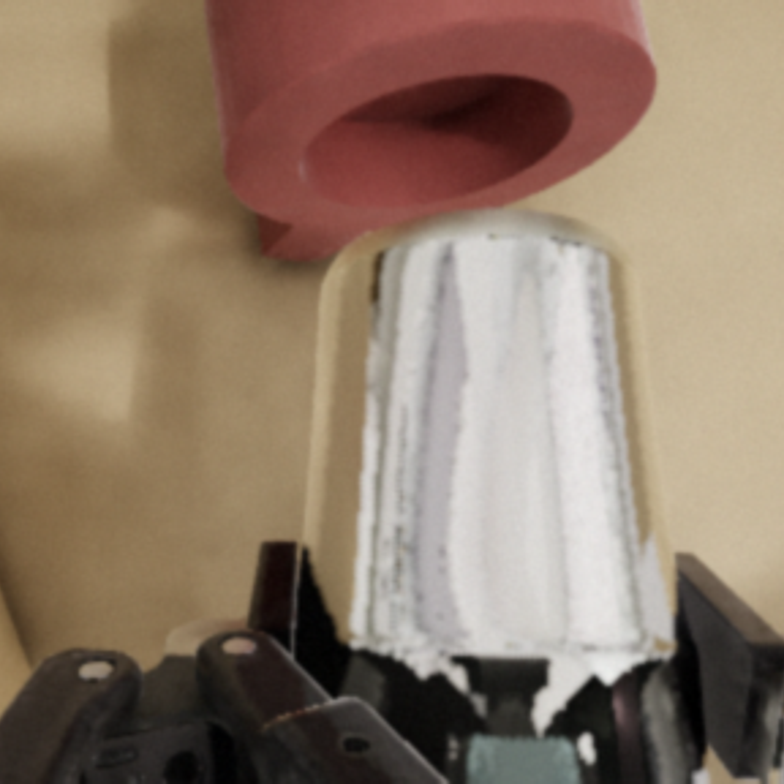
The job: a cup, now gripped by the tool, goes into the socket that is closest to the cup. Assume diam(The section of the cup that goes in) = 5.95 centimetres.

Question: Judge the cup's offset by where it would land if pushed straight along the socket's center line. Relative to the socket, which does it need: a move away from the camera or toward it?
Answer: away

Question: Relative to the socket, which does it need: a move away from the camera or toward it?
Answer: away

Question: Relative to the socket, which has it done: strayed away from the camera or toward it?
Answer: toward

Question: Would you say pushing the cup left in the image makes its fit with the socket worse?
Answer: No

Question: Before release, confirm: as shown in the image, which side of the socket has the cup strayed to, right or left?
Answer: Right

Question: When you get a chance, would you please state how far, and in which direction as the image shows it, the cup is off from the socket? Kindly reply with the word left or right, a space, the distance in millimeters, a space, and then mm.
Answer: right 3.8 mm

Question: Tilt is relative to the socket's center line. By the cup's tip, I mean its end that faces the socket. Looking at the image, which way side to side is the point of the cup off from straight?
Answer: Right

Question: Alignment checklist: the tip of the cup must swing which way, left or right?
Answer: left

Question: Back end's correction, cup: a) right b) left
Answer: a

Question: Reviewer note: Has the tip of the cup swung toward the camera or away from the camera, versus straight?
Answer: The tip has swung 5° away from the camera.

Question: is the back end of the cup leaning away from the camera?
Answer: no

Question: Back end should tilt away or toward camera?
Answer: away
